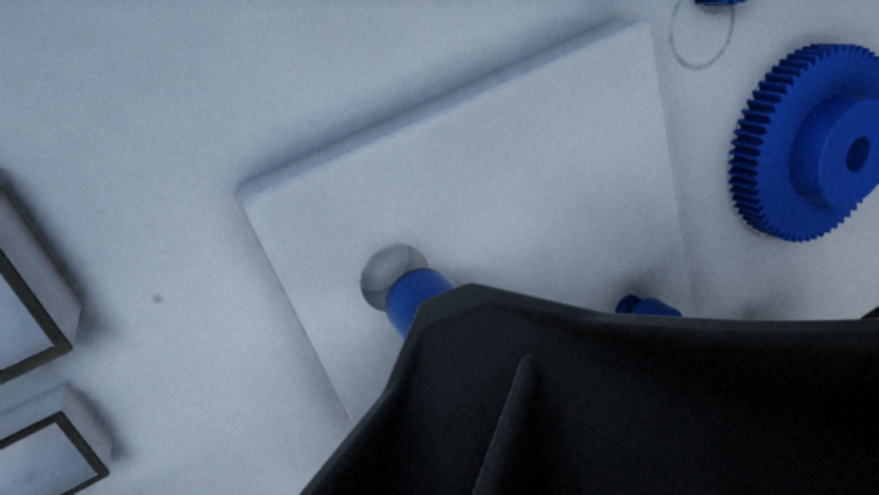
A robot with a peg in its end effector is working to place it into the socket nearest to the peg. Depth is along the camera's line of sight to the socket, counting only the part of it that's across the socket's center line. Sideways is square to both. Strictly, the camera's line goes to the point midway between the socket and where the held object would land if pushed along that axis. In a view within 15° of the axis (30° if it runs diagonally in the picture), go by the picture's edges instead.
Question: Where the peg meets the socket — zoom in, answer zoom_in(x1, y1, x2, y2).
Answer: zoom_in(330, 220, 470, 360)
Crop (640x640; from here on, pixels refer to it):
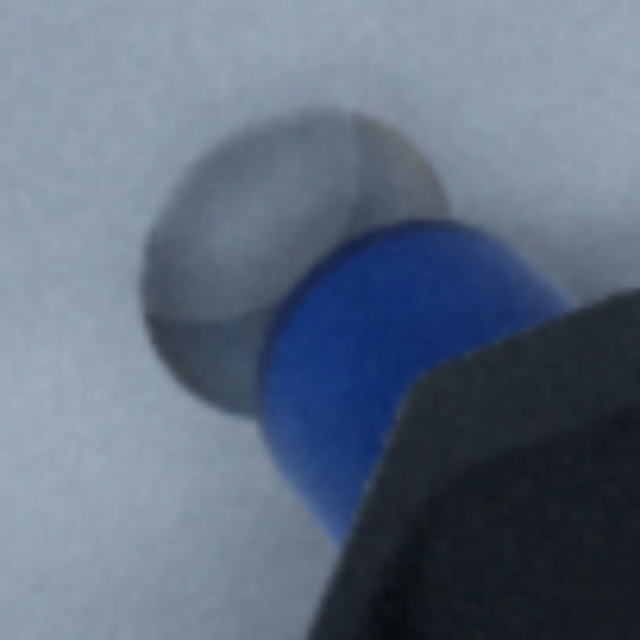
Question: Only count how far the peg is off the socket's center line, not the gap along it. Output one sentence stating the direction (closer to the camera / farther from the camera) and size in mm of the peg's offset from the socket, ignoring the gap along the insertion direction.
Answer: The peg is 3.6 mm farther from the camera.
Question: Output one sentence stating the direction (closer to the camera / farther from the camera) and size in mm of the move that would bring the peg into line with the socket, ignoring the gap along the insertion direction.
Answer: Move it 3.6 mm closer to the camera.
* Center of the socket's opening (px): (302, 268)
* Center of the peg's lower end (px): (407, 370)
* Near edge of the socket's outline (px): (199, 161)
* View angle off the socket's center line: 30 degrees
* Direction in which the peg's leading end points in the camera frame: [-0.37, -0.28, 0.89]
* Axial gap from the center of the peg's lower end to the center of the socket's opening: 8.2 mm
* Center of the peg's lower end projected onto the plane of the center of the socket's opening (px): (348, 308)
